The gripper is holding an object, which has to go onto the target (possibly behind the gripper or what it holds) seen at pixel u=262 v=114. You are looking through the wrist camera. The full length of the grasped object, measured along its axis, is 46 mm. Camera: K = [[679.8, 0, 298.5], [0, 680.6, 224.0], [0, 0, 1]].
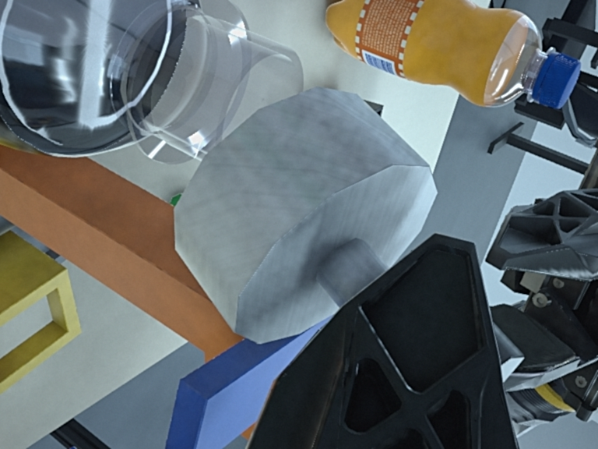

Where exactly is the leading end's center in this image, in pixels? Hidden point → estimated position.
[275, 182]
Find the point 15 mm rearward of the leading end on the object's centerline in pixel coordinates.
[329, 246]
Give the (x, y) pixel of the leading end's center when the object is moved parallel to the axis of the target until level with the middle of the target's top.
[227, 158]
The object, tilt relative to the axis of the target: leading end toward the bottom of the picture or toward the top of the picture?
Up
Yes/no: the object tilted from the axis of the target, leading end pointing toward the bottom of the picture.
No
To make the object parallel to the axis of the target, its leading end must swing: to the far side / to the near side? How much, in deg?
Near side, 6°
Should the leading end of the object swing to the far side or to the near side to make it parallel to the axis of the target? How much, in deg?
Near side, 6°
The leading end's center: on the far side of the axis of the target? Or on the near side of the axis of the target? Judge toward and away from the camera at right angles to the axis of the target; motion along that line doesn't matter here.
Near side
